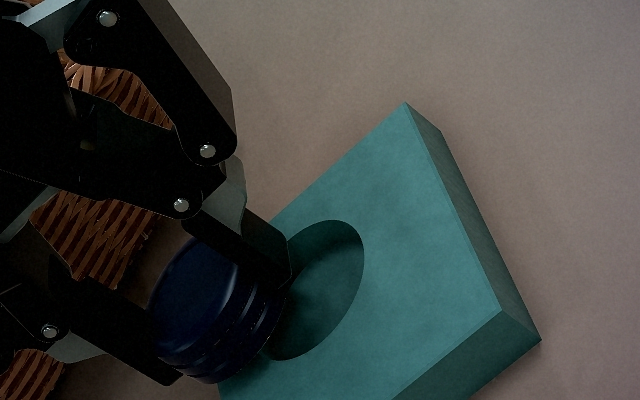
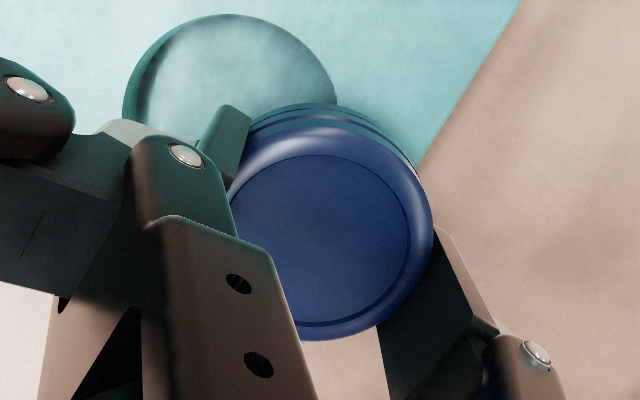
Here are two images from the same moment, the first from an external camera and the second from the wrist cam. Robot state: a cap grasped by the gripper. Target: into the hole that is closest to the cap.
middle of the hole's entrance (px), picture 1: (304, 288)
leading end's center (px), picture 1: (238, 317)
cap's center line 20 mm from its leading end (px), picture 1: (188, 286)
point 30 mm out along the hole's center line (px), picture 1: (233, 241)
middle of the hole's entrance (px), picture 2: (232, 128)
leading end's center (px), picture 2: (312, 204)
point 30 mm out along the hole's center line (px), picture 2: (212, 160)
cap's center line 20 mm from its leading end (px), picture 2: (315, 246)
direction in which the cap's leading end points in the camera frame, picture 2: [-0.03, -0.38, 0.93]
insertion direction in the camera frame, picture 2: [-0.03, -0.29, 0.96]
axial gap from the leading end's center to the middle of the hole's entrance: 3.9 mm
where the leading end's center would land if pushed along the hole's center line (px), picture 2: (312, 199)
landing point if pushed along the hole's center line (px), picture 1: (247, 323)
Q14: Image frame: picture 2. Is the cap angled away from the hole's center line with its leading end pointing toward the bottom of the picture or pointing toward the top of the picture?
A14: up
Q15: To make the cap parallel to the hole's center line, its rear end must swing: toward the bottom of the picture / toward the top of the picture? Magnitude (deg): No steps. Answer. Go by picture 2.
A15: up, 5 degrees
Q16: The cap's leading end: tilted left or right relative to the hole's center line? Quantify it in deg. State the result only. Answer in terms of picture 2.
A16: 0 degrees
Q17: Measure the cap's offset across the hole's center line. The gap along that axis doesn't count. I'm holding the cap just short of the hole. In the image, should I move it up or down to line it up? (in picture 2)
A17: up
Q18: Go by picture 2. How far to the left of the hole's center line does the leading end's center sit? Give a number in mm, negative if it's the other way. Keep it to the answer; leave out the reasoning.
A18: -17.1
